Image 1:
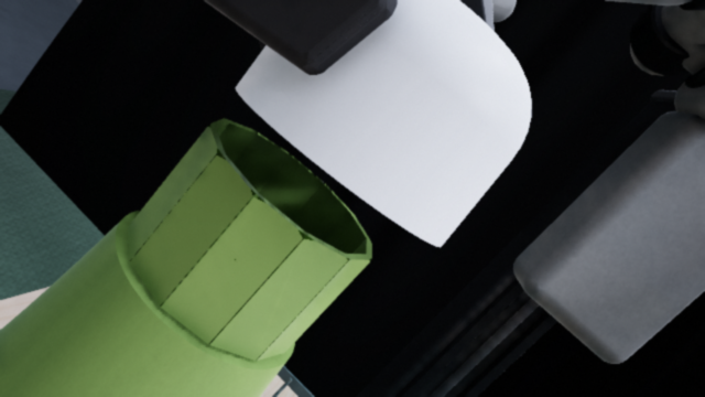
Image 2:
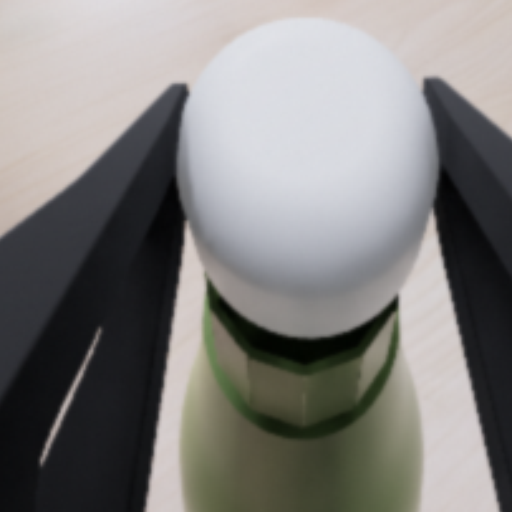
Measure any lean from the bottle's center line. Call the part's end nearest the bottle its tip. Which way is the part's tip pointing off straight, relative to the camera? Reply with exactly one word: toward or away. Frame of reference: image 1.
toward
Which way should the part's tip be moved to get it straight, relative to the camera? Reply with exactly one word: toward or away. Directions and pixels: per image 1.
away
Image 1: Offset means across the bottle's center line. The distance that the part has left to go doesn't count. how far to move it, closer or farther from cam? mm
farther, 4.2 mm
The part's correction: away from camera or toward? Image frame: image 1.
Away from the camera.
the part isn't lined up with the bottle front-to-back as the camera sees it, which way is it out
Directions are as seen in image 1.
forward, toward the camera
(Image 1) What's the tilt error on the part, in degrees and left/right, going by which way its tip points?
4° right
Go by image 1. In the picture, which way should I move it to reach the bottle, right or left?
left
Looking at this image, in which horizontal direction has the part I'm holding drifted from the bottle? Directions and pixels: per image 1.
To the right.
